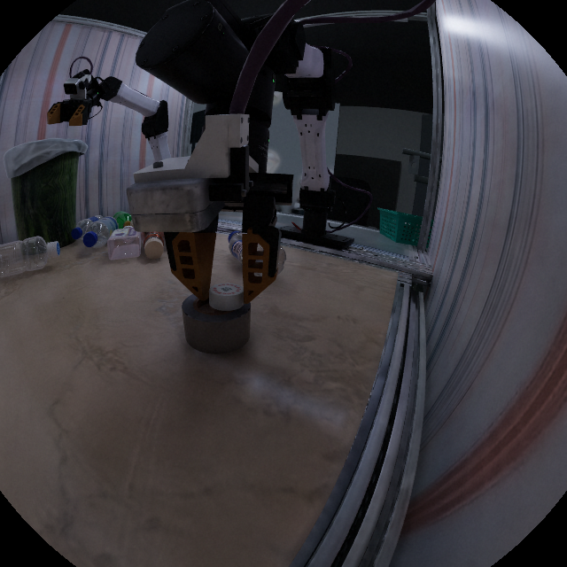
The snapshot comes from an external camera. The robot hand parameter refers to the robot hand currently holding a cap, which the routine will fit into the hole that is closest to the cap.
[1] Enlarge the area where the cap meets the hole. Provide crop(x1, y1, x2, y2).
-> crop(170, 240, 290, 360)
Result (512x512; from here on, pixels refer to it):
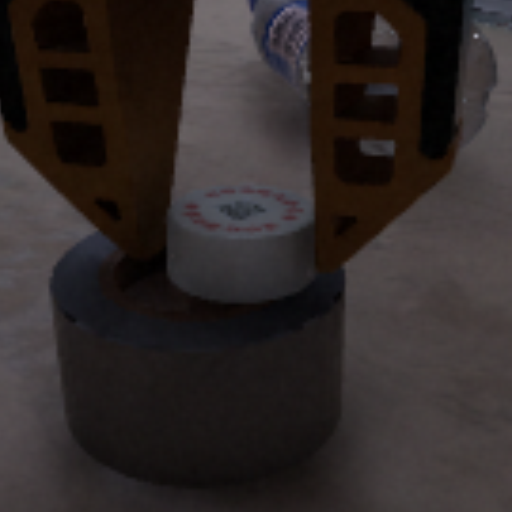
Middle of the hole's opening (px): [197, 271]
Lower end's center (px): [242, 268]
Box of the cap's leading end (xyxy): [167, 237, 317, 303]
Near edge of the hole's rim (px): [196, 313]
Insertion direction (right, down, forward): [-0.09, 0.92, 0.38]
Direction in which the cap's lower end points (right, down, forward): [-0.08, 0.93, 0.35]
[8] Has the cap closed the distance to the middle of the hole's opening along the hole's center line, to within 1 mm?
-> Yes
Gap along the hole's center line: 1 mm
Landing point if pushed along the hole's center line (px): [242, 270]
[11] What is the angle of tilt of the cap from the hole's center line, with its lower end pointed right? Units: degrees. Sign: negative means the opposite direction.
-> 0
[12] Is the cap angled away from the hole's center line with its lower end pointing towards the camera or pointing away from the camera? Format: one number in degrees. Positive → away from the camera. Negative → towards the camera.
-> -2
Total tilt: 2 degrees
